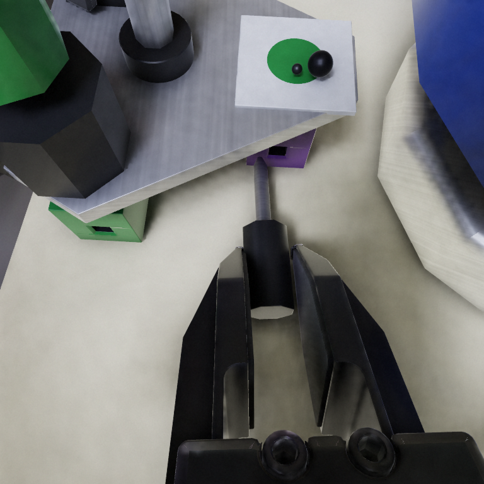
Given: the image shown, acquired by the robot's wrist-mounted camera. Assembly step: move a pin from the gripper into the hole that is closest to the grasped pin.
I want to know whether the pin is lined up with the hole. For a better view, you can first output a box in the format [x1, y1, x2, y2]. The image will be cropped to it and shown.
[200, 120, 320, 240]
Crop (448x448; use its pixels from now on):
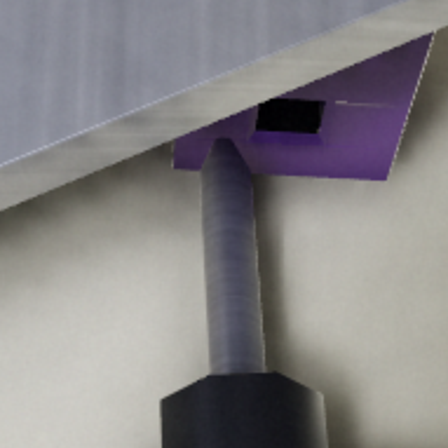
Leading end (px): (222, 141)
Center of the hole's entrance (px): (289, 120)
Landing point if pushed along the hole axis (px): (223, 128)
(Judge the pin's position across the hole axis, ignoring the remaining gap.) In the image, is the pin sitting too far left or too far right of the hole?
Left
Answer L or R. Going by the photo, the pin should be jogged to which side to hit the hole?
R
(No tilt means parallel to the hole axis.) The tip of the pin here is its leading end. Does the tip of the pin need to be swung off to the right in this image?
Yes.
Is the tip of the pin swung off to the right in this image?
No.
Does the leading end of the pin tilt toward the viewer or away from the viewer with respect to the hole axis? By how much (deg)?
6° away
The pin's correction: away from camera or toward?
Toward the camera.
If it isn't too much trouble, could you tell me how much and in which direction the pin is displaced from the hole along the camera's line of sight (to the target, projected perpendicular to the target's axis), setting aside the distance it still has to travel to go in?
2 mm away from the camera
